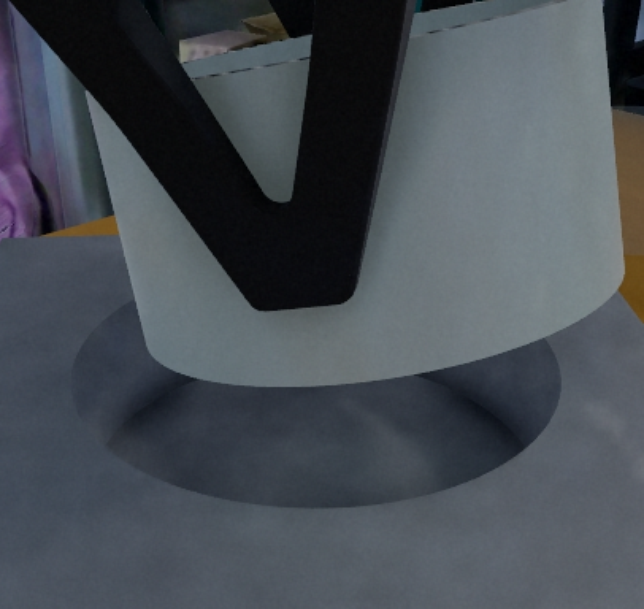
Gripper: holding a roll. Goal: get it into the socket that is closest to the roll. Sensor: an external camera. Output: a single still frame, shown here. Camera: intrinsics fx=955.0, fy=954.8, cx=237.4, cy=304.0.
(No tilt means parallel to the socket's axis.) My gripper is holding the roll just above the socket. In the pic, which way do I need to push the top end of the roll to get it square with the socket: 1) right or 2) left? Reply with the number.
1
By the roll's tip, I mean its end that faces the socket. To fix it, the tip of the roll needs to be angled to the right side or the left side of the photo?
It needs to be angled to the left side.
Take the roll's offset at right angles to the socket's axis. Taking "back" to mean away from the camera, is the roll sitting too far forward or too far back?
too far back
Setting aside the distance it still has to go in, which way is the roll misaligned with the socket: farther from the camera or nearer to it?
Farther
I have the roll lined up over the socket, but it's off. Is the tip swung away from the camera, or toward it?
Toward the camera.
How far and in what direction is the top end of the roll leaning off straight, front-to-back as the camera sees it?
9° away from the camera
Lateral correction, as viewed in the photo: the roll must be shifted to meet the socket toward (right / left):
Left
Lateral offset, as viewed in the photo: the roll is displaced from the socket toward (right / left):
Right
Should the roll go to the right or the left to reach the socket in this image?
The left
